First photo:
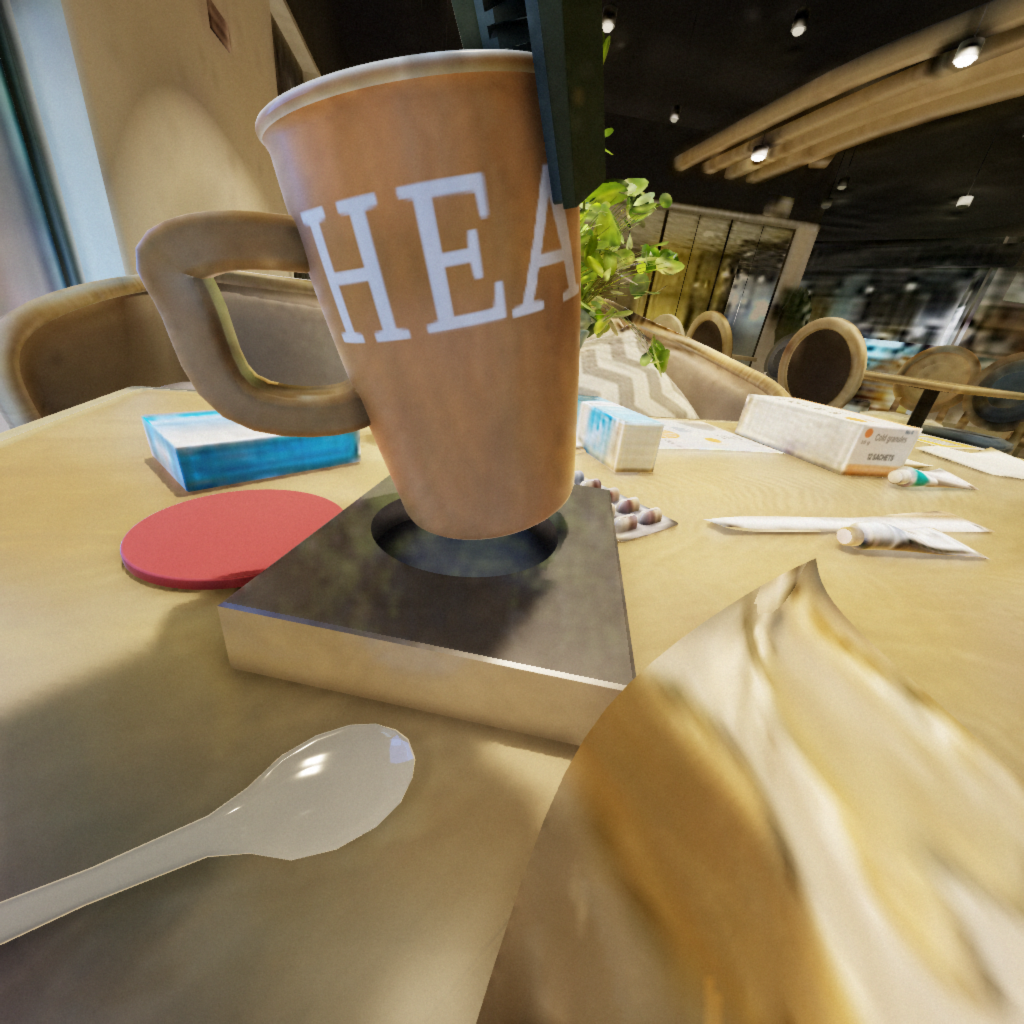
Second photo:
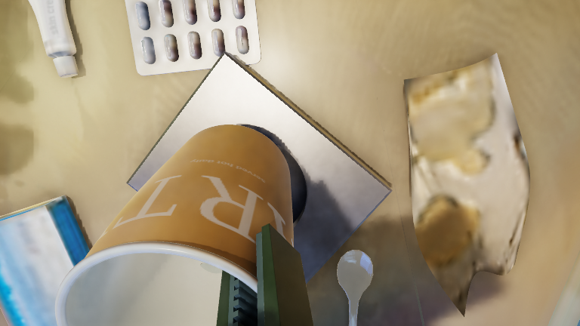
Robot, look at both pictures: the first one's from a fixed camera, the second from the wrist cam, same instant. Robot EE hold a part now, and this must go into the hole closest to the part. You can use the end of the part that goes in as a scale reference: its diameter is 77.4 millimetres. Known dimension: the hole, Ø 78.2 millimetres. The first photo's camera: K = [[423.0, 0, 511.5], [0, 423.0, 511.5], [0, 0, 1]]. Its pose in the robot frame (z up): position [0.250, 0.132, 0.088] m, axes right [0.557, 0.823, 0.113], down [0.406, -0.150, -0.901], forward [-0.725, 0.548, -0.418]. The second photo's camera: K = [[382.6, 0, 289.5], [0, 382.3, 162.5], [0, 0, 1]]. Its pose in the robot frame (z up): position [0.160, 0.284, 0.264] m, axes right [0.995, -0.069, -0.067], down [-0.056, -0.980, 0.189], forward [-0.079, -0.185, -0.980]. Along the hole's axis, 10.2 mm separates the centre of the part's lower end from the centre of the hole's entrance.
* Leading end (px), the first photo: (490, 491)
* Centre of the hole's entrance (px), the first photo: (467, 525)
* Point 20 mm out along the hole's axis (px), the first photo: (470, 481)
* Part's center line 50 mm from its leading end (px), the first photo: (469, 381)
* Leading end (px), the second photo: (234, 175)
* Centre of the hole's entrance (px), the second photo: (251, 192)
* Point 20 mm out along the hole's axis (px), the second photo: (246, 200)
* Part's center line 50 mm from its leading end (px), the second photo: (218, 218)
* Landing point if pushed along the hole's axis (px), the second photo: (237, 171)
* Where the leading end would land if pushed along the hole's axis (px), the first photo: (488, 511)
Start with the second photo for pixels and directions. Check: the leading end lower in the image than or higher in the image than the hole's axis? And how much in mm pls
Higher, 15 mm
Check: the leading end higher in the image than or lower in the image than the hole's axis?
Higher
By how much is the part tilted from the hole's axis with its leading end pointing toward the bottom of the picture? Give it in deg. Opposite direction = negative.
-16
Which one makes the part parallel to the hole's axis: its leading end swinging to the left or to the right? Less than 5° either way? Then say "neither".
neither
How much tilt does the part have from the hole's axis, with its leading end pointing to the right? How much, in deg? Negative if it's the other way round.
-1
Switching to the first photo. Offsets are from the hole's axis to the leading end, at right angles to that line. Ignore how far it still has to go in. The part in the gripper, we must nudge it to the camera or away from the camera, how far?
To the camera, 16 mm.
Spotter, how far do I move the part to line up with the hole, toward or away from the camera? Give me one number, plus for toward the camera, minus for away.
+16 mm
